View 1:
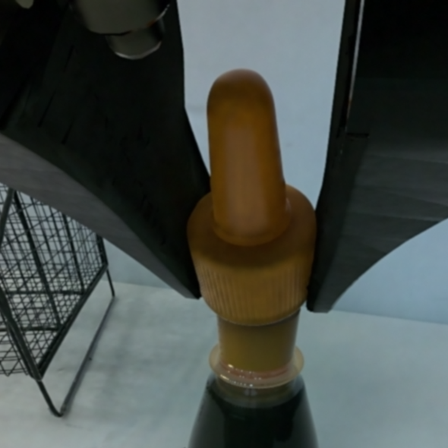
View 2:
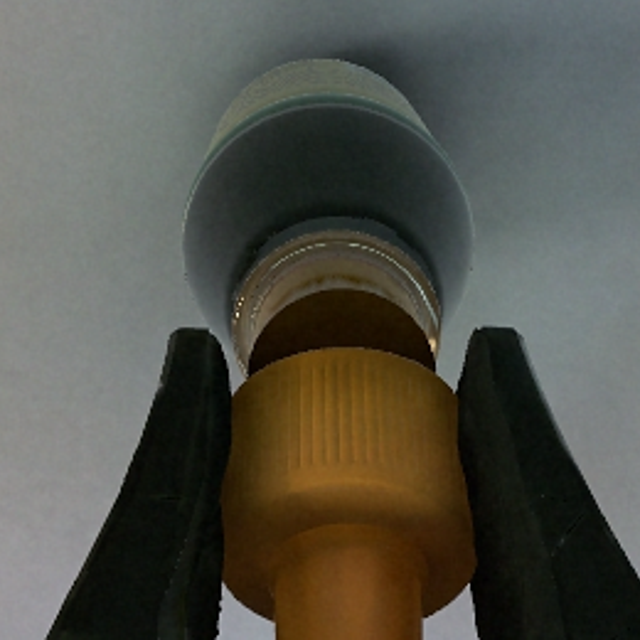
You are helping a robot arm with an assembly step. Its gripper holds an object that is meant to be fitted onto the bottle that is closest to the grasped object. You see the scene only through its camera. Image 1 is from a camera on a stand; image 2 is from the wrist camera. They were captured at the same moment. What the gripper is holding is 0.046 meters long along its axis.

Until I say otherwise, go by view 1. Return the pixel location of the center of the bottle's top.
(258, 305)

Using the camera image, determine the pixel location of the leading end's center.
(256, 280)

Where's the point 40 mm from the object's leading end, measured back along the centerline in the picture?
(241, 117)

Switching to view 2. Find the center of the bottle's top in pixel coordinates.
(341, 379)

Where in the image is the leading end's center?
(343, 431)

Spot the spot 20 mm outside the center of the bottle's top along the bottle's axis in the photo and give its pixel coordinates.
(348, 444)

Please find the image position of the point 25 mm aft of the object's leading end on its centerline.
(348, 611)

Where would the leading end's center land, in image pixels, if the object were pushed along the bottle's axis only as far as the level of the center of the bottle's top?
(340, 402)

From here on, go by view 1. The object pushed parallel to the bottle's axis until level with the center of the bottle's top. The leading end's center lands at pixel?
(255, 310)

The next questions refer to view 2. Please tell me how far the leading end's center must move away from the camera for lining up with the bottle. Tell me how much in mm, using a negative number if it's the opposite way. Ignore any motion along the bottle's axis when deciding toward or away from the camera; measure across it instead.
-3.2

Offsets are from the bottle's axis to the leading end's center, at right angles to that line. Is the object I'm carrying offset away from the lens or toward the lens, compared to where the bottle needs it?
It's offset away from the lens.

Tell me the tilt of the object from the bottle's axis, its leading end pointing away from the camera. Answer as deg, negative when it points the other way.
-25

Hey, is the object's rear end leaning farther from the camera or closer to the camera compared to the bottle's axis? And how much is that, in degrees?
farther, 25 deg

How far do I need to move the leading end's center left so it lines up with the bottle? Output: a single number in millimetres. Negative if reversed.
-0.5
